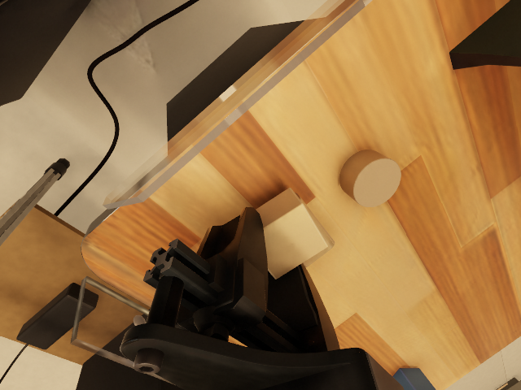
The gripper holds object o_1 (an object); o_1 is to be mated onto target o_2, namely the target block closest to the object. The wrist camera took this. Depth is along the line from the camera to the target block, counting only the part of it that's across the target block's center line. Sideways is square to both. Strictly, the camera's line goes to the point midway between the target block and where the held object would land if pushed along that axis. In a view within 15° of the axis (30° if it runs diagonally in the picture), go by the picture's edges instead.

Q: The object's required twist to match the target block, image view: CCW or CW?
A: CCW

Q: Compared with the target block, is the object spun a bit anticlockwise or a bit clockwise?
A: clockwise

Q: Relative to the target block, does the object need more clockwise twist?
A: No.

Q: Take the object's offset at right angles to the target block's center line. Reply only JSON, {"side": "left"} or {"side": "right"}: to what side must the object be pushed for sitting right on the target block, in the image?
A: {"side": "right"}

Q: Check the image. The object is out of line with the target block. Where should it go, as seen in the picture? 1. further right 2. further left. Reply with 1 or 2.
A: 1

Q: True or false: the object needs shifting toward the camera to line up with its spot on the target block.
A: False

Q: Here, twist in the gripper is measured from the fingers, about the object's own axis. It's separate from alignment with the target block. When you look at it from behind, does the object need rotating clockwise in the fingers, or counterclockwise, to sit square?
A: counterclockwise
